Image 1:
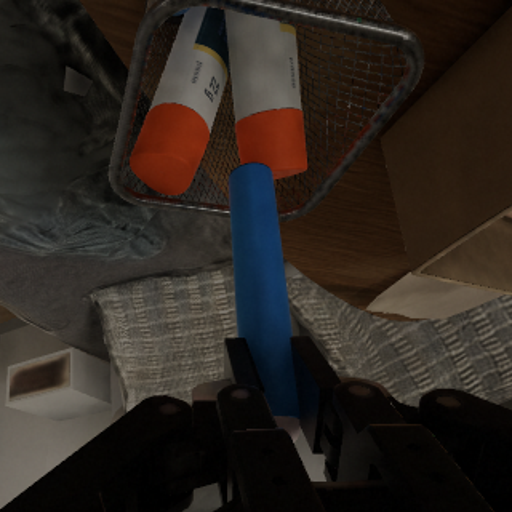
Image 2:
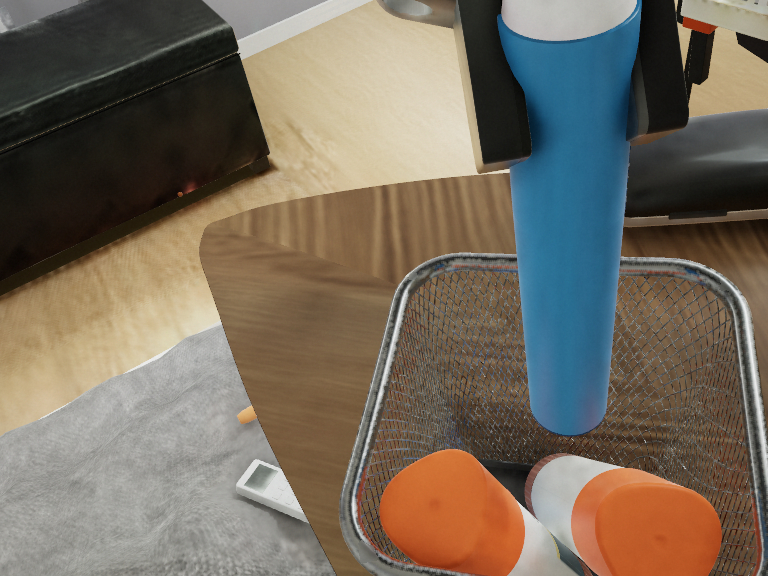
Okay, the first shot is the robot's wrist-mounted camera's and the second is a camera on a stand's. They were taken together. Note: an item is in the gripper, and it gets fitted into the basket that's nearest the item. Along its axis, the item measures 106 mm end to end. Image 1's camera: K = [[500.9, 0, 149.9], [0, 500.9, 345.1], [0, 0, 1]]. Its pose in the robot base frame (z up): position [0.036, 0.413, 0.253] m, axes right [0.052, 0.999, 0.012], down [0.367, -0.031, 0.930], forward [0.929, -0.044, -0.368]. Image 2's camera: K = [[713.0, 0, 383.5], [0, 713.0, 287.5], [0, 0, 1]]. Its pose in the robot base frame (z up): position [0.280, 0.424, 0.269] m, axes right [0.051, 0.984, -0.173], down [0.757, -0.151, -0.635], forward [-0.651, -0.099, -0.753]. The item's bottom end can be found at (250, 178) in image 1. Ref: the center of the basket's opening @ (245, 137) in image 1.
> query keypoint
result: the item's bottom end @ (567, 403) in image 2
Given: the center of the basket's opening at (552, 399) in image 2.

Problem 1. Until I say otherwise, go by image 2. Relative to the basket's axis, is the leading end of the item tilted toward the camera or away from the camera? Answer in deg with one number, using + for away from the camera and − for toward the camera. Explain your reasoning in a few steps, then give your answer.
Leading end at (567, 403)
50 mm back along its center line: (567, 255)
If it were straight, that would be at (573, 259)
The difference has a component of 4.3 px away from the camera
At about 4.17 px/mm, that's 4.3 / 4.17 = 1.0 mm
Its rear end leans asin(1.0 / 50) = 1° that way, so its leading end points toward the camera
Answer: -1

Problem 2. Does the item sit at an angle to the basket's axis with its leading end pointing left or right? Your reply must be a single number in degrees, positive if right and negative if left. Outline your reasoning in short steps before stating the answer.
Leading end at (567, 403)
50 mm back along its center line: (567, 255)
If it were straight, that would be at (573, 259)
The difference has a component of 5.9 px left
At about 5.78 px/mm, that's 5.9 / 5.78 = 1.0 mm
Its rear end leans asin(1.0 / 50) = 1° that way, so its leading end points right
Answer: +1

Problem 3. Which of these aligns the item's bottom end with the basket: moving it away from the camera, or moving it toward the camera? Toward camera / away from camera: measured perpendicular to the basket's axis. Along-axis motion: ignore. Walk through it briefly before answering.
Image 2: leading end at (567, 403), basket at (552, 399)
Image 1: leading end at (250, 178), basket at (245, 137)
Let g be the gap along the axis, d the offset away from image 2's camera, and s the offset to the right in image 2
s ≈ 3.6 mm
In image 2 it looks -0.7 mm out along the axis: 0.51 g + 0.86 d - 0.02 s = -0.7
In image 1 it looks 14.8 mm out along the axis: 0.73 g - 0.62 d + 0.28 s = 14.8
Solving: g = 12.2 mm, d = -7.9 mm
Answer: Away

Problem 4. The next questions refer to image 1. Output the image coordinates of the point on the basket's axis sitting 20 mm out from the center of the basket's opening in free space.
(250, 179)

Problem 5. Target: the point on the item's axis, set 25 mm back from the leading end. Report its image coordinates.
(255, 231)

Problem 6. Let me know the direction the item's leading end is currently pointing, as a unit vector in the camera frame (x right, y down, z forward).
[0.00, -0.92, 0.39]

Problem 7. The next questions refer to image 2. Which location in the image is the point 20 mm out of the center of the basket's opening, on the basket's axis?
(552, 354)

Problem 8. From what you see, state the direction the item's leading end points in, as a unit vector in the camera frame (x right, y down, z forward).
[0.19, 0.65, 0.73]

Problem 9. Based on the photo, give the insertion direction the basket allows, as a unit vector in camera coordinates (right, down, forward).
[0.17, 0.64, 0.75]

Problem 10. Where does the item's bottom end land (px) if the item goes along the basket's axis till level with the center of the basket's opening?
(566, 429)

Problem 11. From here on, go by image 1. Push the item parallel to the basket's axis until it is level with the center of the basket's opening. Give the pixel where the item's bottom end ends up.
(247, 153)
